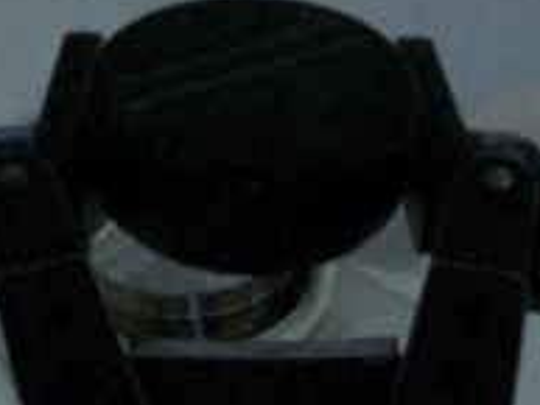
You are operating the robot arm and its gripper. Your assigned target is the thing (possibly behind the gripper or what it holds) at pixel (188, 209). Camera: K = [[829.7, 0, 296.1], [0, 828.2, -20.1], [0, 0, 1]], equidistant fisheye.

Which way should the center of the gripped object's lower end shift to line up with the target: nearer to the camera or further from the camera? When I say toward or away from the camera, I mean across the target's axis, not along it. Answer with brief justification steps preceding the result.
Leading end at [249, 163], target at [188, 209]
Gap along the axis ≈ 14.5 mm
Pushed straight on, it lands at [254, 224]
Its miss has a component of 22.1 px nearer to the camera
Scale that way ≈ 3.42 px/mm
Offset = 22.1 / 3.42 = 6.5 mm
So: Further
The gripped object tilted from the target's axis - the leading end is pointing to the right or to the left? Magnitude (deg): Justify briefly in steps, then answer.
Leading end at [249, 163]
10 mm back along its center line: [250, 118]
If it were straight, that would be at [245, 116]
The difference has a component of 4.5 px to the right
At about 5.92 px/mm, that's 4.5 / 5.92 = 0.8 mm
Its tail end leans asin(0.8 / 10) = 5° that way, so its leading end points to the left
So: Left, 5 degrees
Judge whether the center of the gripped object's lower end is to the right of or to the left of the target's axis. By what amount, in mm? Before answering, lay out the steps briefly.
Leading end at [249, 163], target at [188, 209]
Gap along the axis ≈ 14.5 mm
Pushed straight on, it lands at [254, 224]
Its miss has a component of 64.4 px to the right
Scale that way ≈ 5.31 px/mm
Offset = 64.4 / 5.31 = 12.1 mm
So: Right, 12.1 mm
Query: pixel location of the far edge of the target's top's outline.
[183, 136]
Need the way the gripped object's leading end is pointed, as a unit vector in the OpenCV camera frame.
[-0.05, 0.89, 0.46]
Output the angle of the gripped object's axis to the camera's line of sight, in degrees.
50 degrees
